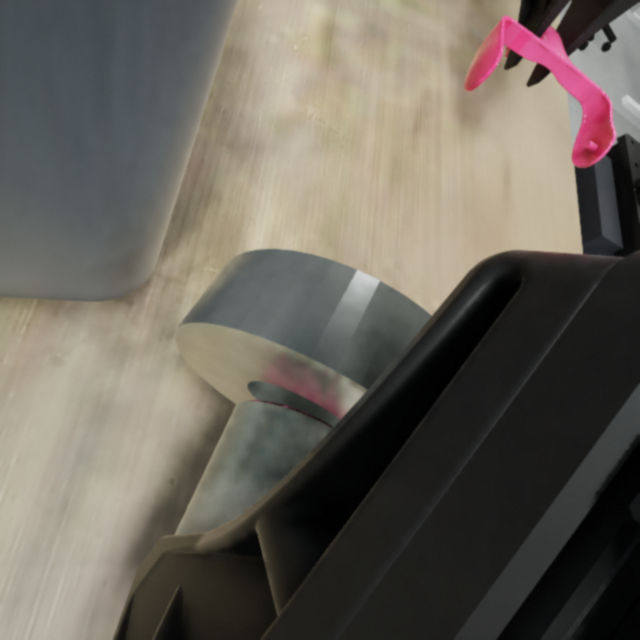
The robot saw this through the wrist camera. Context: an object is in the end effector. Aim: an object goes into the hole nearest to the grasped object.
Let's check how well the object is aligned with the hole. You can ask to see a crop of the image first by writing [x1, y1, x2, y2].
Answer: [200, 340, 400, 540]
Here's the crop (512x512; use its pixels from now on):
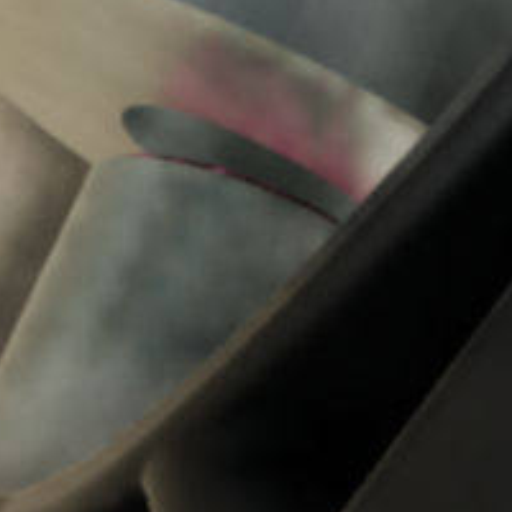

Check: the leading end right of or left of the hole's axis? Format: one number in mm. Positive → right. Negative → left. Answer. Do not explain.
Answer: -0.3

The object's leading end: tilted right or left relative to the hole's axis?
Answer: Left

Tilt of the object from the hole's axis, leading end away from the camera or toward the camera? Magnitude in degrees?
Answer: 4° away

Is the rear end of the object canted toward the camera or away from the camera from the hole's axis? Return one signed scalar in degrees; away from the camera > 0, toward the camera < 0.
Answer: -4

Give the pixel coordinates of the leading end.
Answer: (240, 223)

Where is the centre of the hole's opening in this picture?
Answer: (259, 191)

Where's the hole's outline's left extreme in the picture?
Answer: (121, 118)

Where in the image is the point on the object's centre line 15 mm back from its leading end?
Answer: (199, 334)

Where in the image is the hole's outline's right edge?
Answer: (400, 267)

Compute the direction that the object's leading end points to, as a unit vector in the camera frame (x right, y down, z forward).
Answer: [0.31, -0.79, 0.52]

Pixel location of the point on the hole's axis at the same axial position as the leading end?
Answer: (242, 224)

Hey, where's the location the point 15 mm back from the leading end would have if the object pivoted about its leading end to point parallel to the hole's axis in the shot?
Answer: (186, 329)

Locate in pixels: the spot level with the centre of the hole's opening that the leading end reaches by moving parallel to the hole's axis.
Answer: (257, 190)
